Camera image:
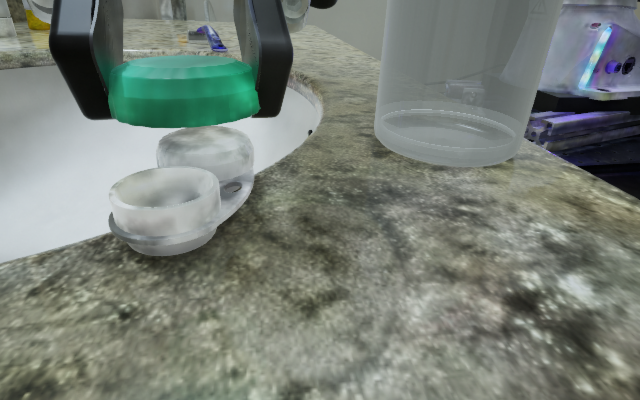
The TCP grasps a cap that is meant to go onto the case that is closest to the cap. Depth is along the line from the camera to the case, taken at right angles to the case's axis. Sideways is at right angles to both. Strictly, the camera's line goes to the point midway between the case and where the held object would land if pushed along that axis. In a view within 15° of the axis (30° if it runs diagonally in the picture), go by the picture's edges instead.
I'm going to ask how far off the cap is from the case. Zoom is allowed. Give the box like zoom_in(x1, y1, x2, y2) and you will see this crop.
zoom_in(60, 10, 370, 320)
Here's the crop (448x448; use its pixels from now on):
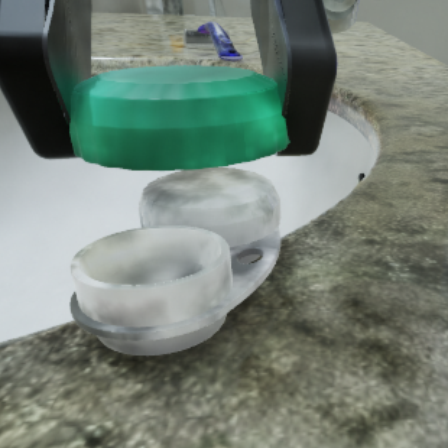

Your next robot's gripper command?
Shift the cap 7.9 mm to the left and 8.6 mm further from the camera. Then push it straight on.

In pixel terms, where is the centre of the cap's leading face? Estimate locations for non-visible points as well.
(188, 143)

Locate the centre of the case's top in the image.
(152, 253)

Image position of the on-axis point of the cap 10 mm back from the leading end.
(179, 75)

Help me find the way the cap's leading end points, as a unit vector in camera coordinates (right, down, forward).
[-0.01, 0.90, 0.44]

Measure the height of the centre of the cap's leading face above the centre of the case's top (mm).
21.8

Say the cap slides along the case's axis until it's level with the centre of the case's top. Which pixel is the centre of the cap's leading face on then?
(202, 268)

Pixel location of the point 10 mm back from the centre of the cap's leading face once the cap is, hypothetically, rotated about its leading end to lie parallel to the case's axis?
(180, 75)
